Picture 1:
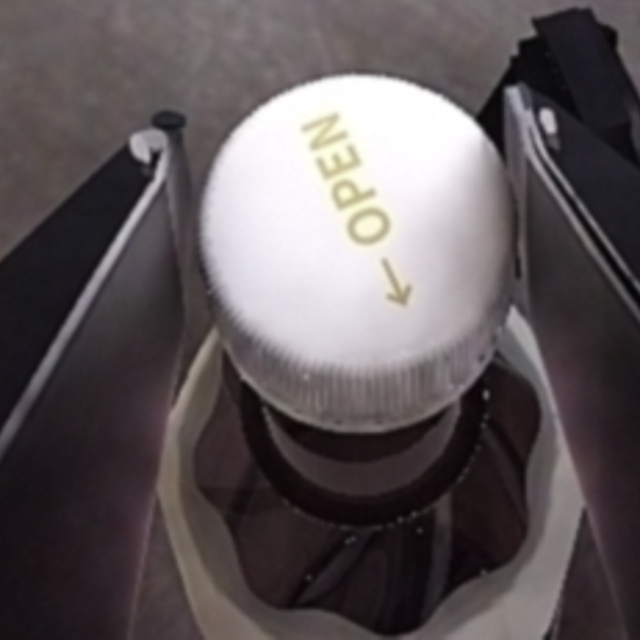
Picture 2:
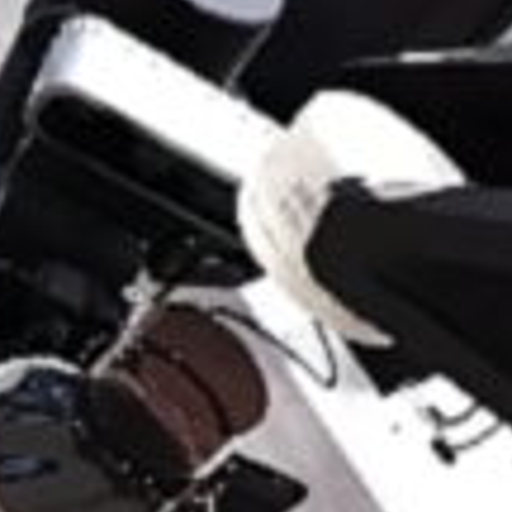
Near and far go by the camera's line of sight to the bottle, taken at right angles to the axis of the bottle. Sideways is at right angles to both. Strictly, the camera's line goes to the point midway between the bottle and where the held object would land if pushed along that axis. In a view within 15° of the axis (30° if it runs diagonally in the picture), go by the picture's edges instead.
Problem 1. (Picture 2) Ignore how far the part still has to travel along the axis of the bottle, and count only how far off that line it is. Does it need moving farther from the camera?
No.
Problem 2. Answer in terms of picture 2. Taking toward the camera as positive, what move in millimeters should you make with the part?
2.1 mm
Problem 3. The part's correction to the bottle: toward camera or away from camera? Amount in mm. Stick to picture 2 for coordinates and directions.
Toward camera, 2.1 mm.
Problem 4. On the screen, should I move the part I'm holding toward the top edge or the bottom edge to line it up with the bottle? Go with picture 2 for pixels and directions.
top
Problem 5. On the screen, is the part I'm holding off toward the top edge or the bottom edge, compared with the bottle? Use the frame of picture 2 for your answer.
bottom
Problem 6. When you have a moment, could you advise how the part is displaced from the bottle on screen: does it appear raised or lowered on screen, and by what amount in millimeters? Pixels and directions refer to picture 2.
Lowered, 1.4 mm
